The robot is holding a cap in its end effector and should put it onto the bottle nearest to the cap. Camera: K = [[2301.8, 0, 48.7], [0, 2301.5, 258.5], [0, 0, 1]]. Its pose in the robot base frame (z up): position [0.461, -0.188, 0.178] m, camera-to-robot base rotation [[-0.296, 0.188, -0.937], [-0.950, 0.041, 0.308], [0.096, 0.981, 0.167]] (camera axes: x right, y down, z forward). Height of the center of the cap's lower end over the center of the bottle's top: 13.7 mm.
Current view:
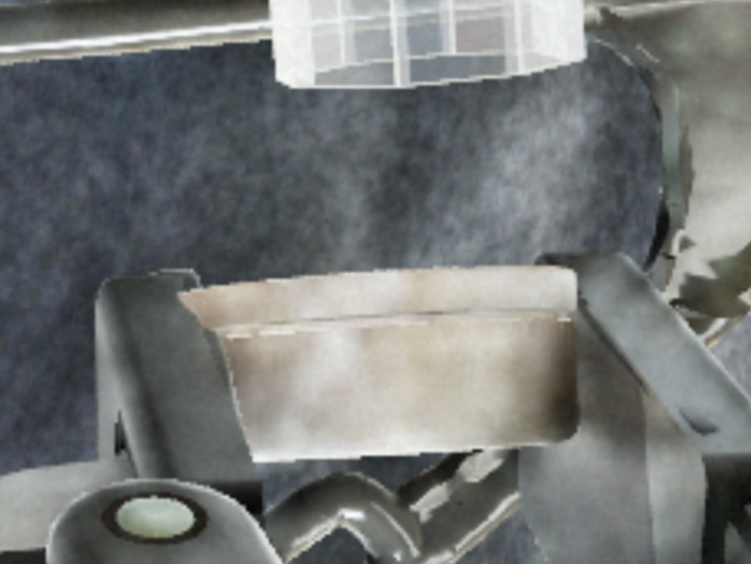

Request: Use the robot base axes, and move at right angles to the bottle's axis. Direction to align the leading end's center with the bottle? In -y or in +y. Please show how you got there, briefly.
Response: Move right ≈ 5.2 mm, along [-0.16, -0.99, 0.00]
Move away from the camera ≈ 12.8 mm, along [-0.99, 0.16, 0.00]
y: 5.2 × -0.99 + 12.8 × 0.16 = -3.1 mm
Answer: -y
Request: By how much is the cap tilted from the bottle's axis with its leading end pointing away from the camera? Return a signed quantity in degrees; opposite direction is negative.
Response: 14
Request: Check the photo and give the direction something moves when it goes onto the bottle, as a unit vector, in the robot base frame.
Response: [0.00, 0.00, -1.00]
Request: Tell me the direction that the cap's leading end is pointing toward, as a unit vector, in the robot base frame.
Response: [-0.24, 0.04, -0.97]
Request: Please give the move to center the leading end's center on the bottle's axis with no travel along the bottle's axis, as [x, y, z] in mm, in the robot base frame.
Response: [-13.5, -3.1, 0.0]
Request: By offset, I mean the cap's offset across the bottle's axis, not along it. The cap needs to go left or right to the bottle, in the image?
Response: Right
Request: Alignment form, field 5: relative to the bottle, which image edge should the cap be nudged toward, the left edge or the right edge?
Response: Right edge
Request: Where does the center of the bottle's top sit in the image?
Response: (427, 69)
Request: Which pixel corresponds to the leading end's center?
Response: (370, 284)
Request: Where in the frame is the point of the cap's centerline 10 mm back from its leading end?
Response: (380, 424)
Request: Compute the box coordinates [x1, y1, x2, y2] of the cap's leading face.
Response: [171, 265, 573, 300]
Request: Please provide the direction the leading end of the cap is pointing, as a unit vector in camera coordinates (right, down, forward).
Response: [-0.06, -1.00, 0.08]
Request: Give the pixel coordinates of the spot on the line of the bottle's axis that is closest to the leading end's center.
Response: (440, 247)
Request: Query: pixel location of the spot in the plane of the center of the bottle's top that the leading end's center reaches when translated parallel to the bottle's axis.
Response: (356, 93)
